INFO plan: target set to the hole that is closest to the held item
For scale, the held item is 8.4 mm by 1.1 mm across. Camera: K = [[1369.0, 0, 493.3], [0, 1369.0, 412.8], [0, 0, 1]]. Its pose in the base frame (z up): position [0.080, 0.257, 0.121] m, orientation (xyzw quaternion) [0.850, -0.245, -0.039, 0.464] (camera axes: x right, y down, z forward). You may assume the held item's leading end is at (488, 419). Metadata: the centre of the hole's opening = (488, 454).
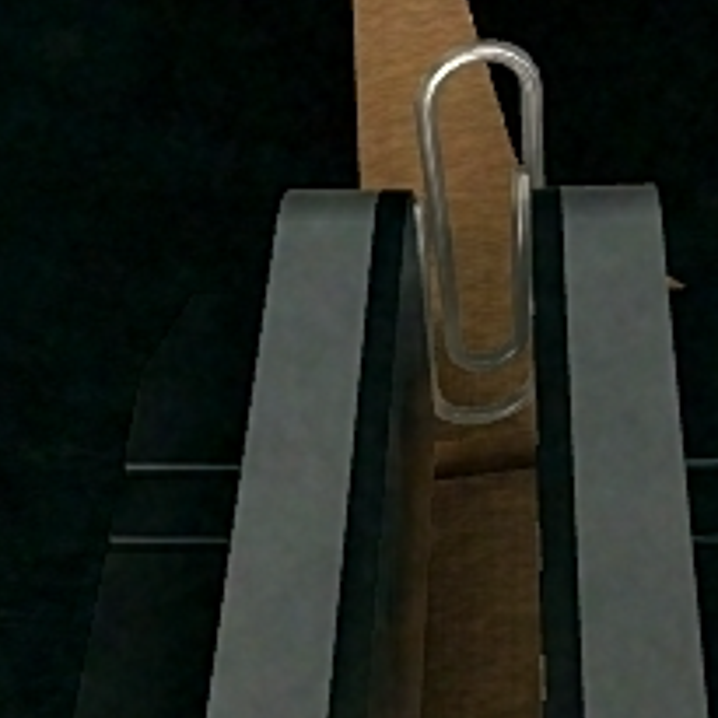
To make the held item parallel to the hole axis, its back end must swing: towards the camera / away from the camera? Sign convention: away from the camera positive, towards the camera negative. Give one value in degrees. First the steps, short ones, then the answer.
If it were straight, the held item would be seen about 35° from end-on
It's seen about 40° from end-on
Its back end leans 40 - 35 = 5° away from the camera, so its leading end points towards the camera
Final answer: -5

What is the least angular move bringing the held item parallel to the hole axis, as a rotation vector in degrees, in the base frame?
[5, -2, 0]

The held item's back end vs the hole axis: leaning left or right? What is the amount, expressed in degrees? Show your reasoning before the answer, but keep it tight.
Leading end at (488, 419)
20 mm back along its center line: (474, 186)
If it were straight, that would be at (482, 209)
The difference has a component of 7.3 px left
At about 18.33 px/mm, that's 7.3 / 18.33 = 0.4 mm
Its back end leans asin(0.4 / 20) = 1° that way, so its leading end points right
Final answer: left, 1 degree

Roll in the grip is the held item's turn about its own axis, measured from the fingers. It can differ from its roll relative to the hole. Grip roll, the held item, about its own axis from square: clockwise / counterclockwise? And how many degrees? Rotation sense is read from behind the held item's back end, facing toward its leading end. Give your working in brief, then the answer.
Across its leading end, its midline runs from (441, 430) to (534, 408)
Square in the fingers, that would run from (439, 420) to (536, 419)
So it's rolled about 16° counterclockwise
Final answer: counterclockwise, 16 degrees

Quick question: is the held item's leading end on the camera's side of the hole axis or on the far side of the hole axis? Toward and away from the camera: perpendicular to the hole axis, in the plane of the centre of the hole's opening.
camera's side

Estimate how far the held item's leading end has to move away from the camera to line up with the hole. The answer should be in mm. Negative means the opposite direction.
2.8

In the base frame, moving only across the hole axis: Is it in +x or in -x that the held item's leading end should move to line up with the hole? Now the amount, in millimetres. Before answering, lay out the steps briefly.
Move right ≈ -0.1 mm, along [0.89, -0.44, 0.14]
Move away from the camera ≈ 2.8 mm, along [0.12, -0.06, -0.99]
x: -0.1 × 0.89 + 2.8 × 0.12 = 0.2 mm
Final answer: +x, 0.2 mm

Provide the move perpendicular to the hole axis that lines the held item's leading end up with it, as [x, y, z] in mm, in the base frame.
[0.3, -0.1, -2.8]
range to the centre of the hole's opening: 9.9 cm
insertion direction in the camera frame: [0.01, 0.57, 0.82]
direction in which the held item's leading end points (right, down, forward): [0.03, 0.64, 0.76]
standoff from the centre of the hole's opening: 8.5 mm
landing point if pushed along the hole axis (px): (490, 487)
